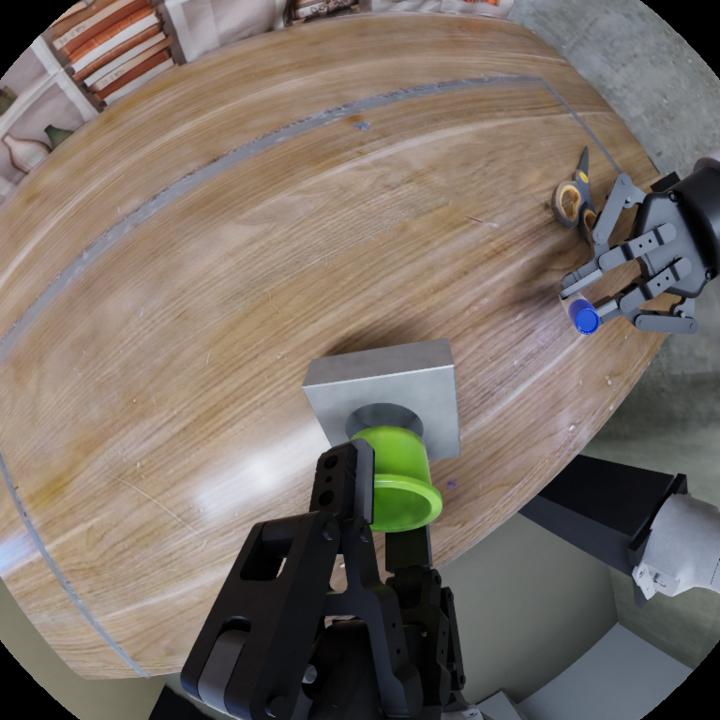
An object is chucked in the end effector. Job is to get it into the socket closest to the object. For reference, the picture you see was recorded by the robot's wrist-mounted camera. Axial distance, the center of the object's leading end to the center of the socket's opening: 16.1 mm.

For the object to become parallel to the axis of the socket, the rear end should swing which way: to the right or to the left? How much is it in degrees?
Left, 1°
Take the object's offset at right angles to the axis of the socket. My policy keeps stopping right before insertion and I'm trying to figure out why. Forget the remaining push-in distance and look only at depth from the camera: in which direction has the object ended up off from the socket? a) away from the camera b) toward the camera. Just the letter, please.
b
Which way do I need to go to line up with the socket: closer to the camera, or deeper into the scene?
Deeper into the scene.
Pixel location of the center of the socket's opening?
(384, 431)
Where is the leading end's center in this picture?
(386, 450)
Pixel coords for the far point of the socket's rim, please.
(382, 454)
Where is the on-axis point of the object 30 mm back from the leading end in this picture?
(384, 501)
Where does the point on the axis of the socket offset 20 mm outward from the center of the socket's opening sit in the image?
(382, 460)
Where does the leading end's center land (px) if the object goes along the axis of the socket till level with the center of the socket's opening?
(387, 427)
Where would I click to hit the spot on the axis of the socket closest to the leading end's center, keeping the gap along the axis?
(382, 454)
